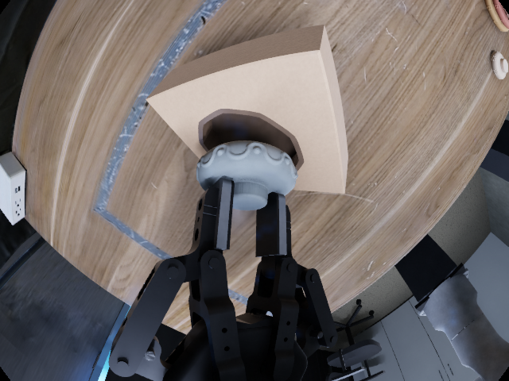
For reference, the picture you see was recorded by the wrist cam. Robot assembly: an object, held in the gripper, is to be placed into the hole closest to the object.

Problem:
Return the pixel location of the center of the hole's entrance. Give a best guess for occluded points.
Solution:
(248, 150)
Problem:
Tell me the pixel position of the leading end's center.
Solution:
(247, 165)
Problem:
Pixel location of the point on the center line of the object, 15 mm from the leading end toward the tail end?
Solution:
(246, 186)
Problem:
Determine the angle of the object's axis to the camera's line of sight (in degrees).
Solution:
59
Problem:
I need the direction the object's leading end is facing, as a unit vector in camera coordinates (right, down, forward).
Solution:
[0.02, -0.91, 0.40]
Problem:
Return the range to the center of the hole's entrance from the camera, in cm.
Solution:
14.1 cm
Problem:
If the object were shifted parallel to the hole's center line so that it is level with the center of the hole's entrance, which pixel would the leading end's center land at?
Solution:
(252, 152)
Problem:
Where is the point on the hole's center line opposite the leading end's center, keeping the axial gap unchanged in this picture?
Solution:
(242, 163)
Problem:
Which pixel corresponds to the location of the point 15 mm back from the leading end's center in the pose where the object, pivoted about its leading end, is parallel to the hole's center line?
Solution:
(239, 185)
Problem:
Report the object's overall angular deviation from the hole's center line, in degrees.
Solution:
16
